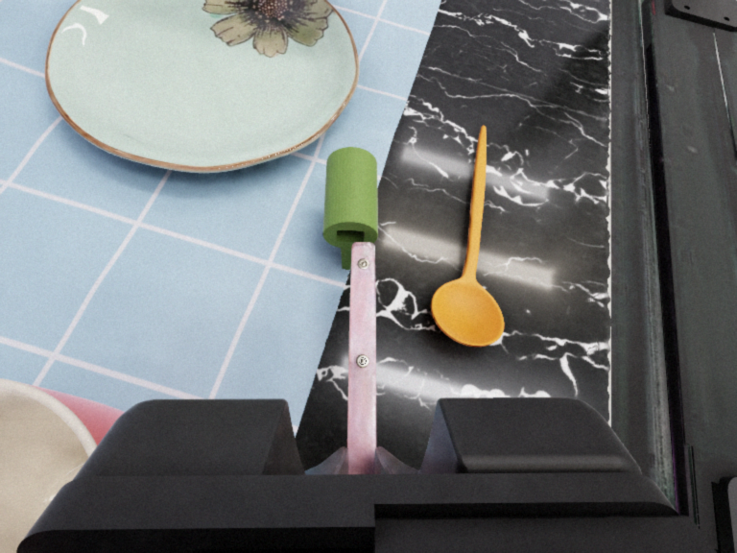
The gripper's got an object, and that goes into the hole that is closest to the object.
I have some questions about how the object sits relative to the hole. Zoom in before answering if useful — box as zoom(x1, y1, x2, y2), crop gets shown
zoom(290, 190, 430, 330)
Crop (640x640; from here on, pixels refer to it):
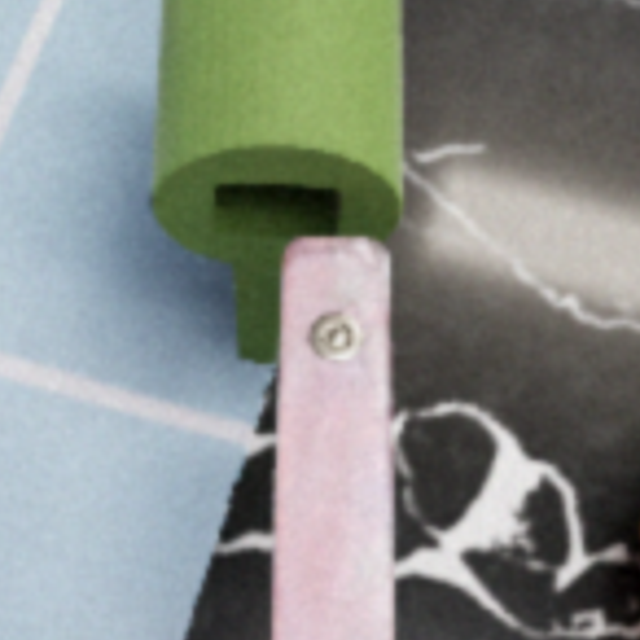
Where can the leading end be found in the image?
[335, 252]
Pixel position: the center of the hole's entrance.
[277, 211]
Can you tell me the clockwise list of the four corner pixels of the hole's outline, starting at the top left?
[215, 181], [345, 187], [336, 240], [212, 234]
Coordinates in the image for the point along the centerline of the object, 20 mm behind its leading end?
[333, 422]
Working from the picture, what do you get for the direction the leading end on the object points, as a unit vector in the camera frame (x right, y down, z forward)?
[0.00, -0.91, 0.41]
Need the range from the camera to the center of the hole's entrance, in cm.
20.1 cm
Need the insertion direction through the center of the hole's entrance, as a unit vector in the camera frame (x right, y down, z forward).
[0.00, -0.91, 0.41]
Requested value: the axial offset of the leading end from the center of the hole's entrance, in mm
7.0
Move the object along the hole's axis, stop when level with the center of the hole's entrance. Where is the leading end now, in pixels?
[335, 195]
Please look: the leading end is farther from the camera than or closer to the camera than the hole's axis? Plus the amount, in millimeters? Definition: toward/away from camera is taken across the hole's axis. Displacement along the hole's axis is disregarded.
3.6 mm closer
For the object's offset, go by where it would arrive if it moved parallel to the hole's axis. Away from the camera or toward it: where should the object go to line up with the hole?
Away from it
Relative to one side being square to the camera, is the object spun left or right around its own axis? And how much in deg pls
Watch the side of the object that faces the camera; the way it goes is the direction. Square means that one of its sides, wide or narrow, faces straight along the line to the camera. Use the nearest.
2.2° right
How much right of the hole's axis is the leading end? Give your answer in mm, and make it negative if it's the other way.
6.4
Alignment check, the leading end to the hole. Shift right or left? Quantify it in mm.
6.4 mm left
